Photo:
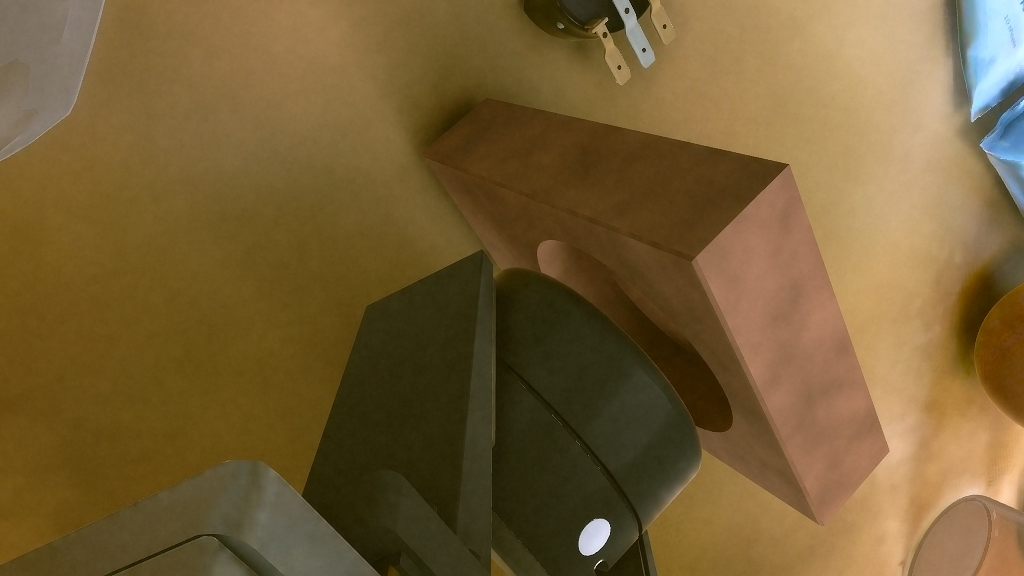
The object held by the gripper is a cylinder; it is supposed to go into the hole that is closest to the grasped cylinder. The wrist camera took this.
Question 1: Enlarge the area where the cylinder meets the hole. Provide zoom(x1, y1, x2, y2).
zoom(380, 100, 830, 550)
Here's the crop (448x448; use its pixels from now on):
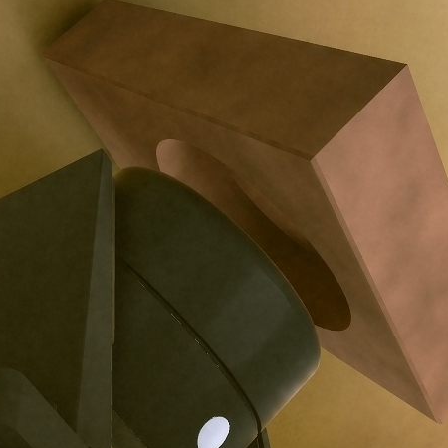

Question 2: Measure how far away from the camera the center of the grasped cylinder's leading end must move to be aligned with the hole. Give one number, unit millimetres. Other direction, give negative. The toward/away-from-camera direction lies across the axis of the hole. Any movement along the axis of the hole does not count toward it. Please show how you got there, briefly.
Leading end at (220, 262), hole at (247, 236)
Gap along the axis ≈ 10.8 mm
Pushed straight in, it lands at (256, 226)
Its miss has a component of 13.5 px closer to the camera
Scale that way ≈ 1.33 px/mm
Offset = 13.5 / 1.33 = 10.2 mm
Answer: 10.2

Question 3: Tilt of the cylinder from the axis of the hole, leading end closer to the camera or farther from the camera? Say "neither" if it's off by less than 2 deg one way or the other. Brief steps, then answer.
If it were straight, the cylinder would be seen about 77° from end-on
It's seen about 74° from end-on
Its back end leans 77 - 74 = 3° closer to the camera, so its leading end points farther from the camera
Answer: farther

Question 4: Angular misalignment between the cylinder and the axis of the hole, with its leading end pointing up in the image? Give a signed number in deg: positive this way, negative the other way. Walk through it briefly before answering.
Leading end at (220, 262)
20 mm back along its center line: (150, 331)
If it were straight, that would be at (150, 332)
The difference has a component of 0.7 px up in the image
At about 5.14 px/mm, that's 0.7 / 5.14 = 0.1 mm
Its back end leans asin(0.1 / 20) = 0° that way
Answer: 0
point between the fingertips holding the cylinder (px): (131, 303)
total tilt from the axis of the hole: 3 deg
